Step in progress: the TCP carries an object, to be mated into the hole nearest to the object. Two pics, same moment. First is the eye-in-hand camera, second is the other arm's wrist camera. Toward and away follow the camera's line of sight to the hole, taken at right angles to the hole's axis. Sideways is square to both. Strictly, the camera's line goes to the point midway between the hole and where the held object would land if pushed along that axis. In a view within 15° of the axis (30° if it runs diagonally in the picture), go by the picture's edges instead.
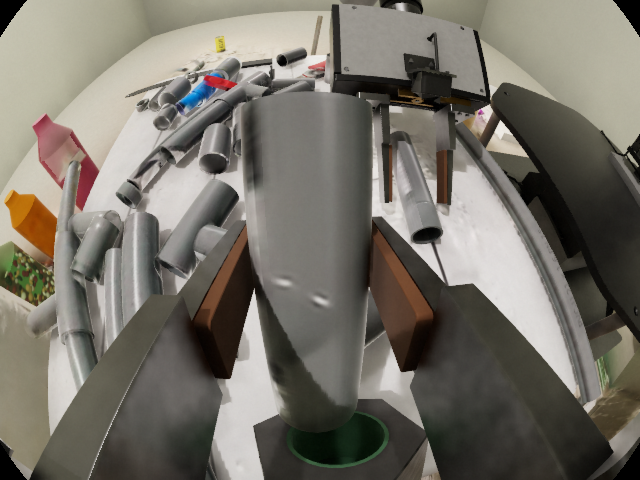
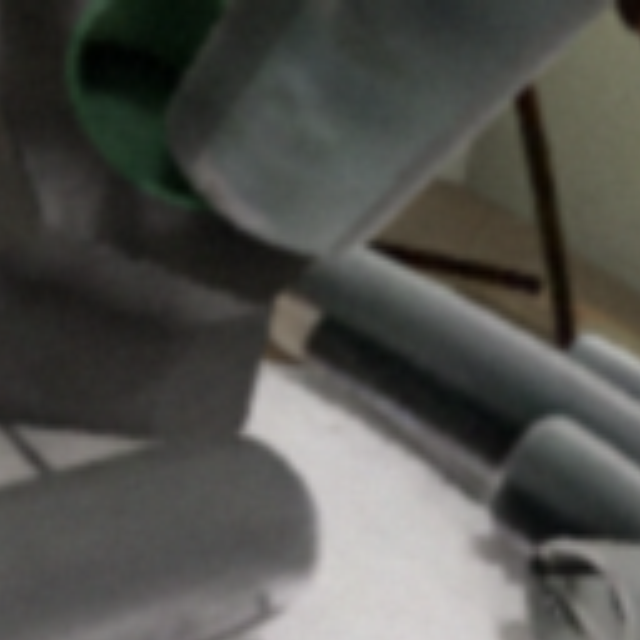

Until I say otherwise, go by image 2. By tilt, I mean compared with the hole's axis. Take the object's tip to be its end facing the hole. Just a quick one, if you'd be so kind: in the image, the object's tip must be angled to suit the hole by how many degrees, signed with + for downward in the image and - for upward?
-19°
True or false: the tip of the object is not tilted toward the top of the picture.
True
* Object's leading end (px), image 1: (316, 399)
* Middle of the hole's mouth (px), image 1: (337, 434)
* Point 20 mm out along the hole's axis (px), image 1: (336, 392)
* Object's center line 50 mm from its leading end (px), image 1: (311, 297)
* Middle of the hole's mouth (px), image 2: (194, 92)
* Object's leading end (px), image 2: (277, 160)
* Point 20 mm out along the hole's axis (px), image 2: (256, 59)
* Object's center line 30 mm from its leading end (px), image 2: (374, 38)
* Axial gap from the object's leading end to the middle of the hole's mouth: 11 mm
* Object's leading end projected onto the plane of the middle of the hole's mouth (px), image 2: (243, 173)
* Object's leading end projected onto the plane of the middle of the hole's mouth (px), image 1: (317, 420)
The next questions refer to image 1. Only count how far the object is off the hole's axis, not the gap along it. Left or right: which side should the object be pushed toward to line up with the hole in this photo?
right
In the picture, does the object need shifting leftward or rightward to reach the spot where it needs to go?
It needs shifting rightward.
